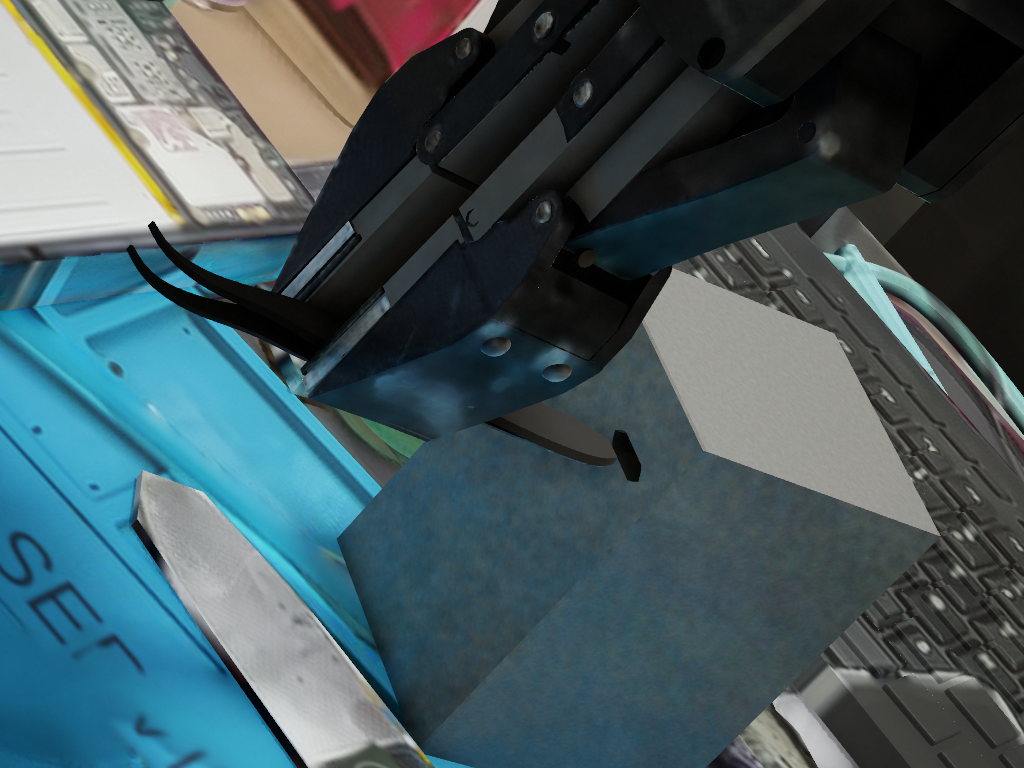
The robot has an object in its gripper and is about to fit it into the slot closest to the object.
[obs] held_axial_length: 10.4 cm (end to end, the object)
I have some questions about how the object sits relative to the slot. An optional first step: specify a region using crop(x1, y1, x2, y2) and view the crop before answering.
crop(500, 380, 810, 690)
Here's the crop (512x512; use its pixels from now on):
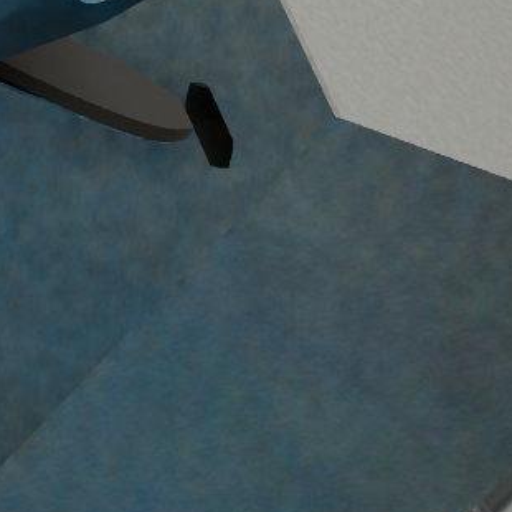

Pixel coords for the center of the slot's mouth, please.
(209, 125)

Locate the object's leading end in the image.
(180, 121)

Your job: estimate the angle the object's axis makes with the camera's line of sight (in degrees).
46.3

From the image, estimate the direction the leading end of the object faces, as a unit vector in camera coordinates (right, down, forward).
[0.69, 0.28, 0.67]

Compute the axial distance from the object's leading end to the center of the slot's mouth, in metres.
0.012

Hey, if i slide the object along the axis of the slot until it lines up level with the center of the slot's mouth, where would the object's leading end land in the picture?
(261, 149)

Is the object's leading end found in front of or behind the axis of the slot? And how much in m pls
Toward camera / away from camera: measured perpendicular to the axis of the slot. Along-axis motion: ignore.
0.009 m in front

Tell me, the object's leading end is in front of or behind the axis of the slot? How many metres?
0.009 m in front

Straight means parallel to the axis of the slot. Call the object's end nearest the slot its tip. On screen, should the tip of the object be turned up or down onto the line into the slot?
up

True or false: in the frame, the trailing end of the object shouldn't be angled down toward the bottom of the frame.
False
